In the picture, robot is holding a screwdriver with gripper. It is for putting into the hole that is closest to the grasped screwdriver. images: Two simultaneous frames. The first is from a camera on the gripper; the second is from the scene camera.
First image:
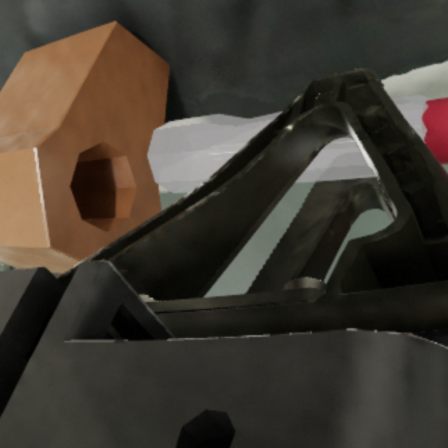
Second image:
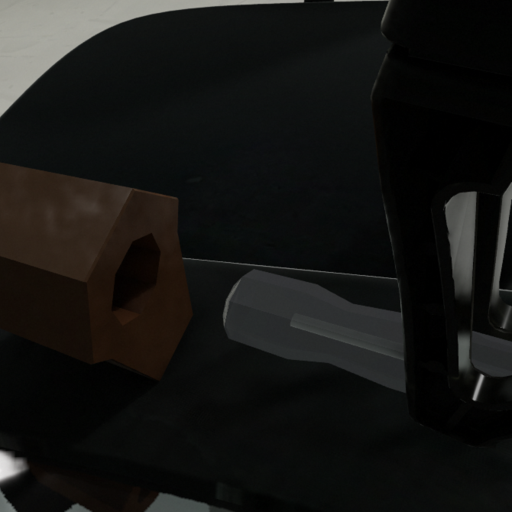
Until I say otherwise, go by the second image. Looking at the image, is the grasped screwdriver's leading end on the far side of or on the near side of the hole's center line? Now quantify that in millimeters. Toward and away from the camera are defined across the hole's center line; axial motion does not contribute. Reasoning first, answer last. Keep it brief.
The second image: leading end at (232, 301), hole at (136, 280)
The first image: leading end at (165, 157), hole at (104, 186)
Let g be the gap along the axis, d the offset away from the second image's camera, and s the offset downward in the second image
s ≈ -1.3 mm
In the second image it looks 22.8 mm out along the axis: 0.9 g + 0.43 d = 22.8
In the first image it looks -5.6 mm across the axis (down is positive): -1.0 d + 0.08 s = -5.6
Solving: g = 22.7 mm, d = 5.5 mm
Answer: Far side, 5.5 mm
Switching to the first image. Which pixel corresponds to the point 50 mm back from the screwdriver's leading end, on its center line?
(362, 139)
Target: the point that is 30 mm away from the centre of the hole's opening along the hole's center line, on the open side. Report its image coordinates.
(193, 178)
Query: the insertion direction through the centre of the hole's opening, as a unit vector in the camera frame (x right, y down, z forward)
[-0.80, 0.10, 0.60]
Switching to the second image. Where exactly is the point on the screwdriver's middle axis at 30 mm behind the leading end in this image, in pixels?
(371, 342)
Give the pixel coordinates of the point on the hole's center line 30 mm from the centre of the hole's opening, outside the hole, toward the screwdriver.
(255, 314)
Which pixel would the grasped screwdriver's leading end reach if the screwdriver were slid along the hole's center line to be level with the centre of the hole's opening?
(147, 277)
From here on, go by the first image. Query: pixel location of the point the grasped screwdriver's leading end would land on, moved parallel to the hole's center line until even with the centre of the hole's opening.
(100, 165)
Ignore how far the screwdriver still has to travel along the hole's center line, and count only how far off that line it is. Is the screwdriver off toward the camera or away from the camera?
toward the camera
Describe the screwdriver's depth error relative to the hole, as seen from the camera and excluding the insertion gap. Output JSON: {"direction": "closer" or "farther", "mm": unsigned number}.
{"direction": "closer", "mm": 0.8}
